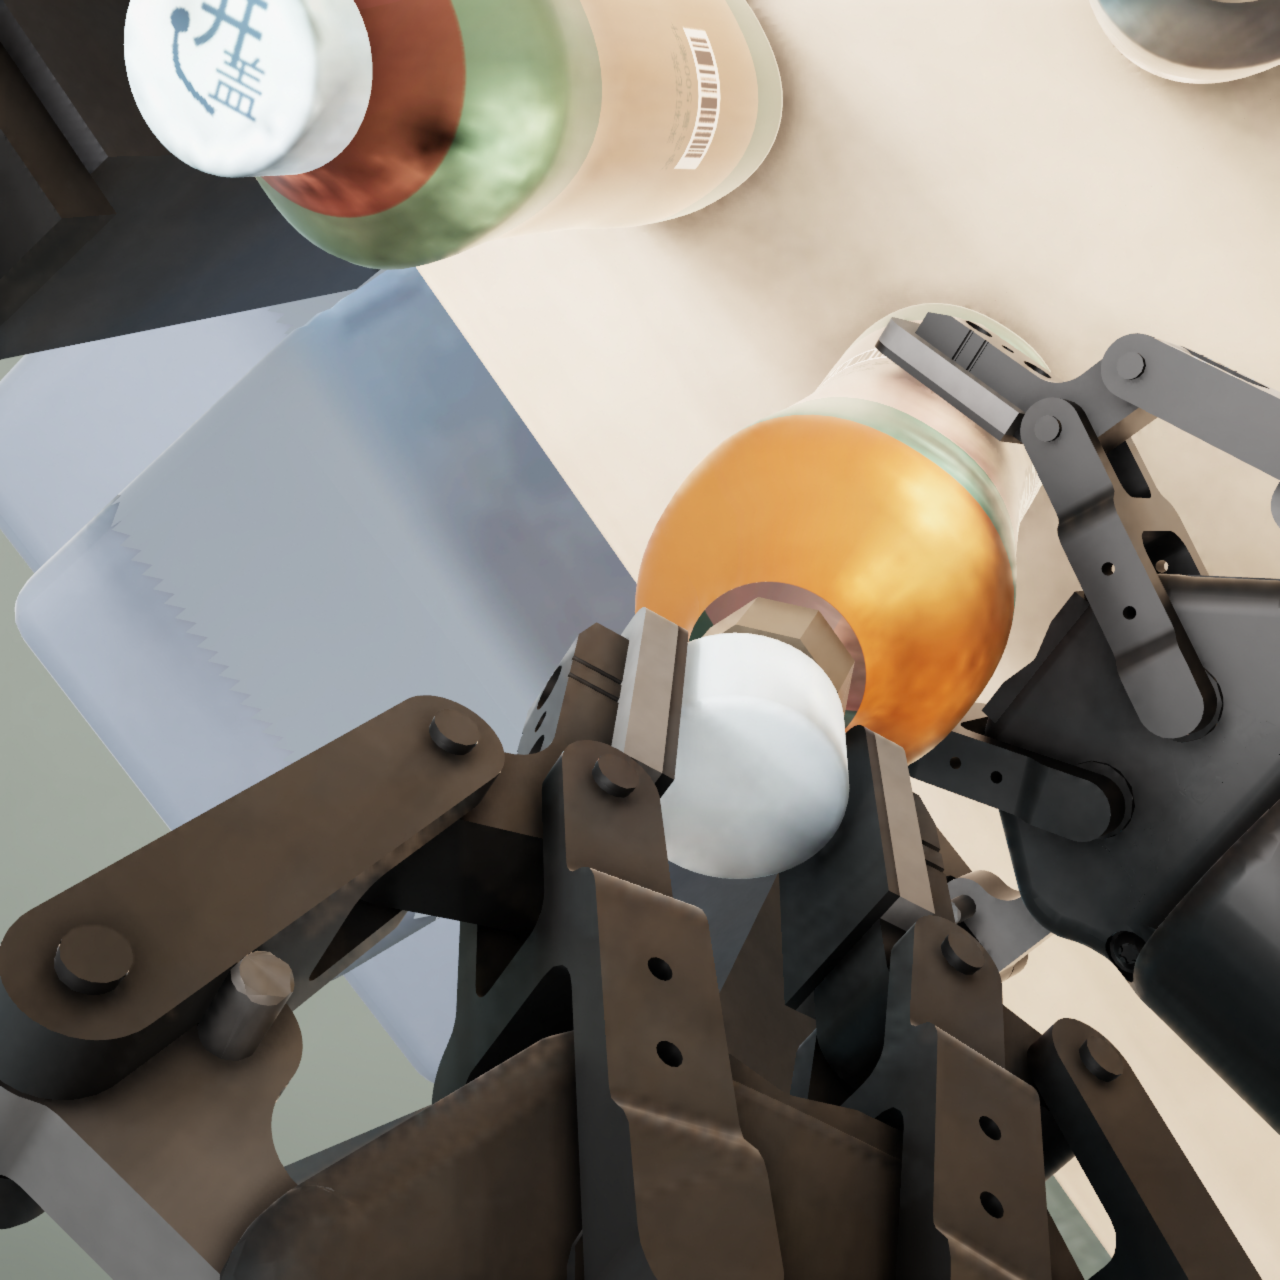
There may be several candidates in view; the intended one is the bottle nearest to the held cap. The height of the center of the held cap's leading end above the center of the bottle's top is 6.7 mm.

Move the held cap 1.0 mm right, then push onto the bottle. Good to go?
No. Tilt the held cap's rear end 14° left and 11° up in the image, pivoting on its leading end. Then make that move, and guide it straight on.
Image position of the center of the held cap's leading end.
[737, 720]
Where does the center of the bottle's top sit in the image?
[755, 704]
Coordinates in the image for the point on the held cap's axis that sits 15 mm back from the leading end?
[734, 785]
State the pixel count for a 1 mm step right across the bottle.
6.8
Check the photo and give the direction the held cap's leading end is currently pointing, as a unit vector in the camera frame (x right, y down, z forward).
[0.08, -0.52, 0.85]
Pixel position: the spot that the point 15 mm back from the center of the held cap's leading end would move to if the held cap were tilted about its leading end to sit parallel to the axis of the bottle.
[707, 763]
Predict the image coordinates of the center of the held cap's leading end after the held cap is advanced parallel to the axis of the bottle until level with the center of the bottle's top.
[749, 702]
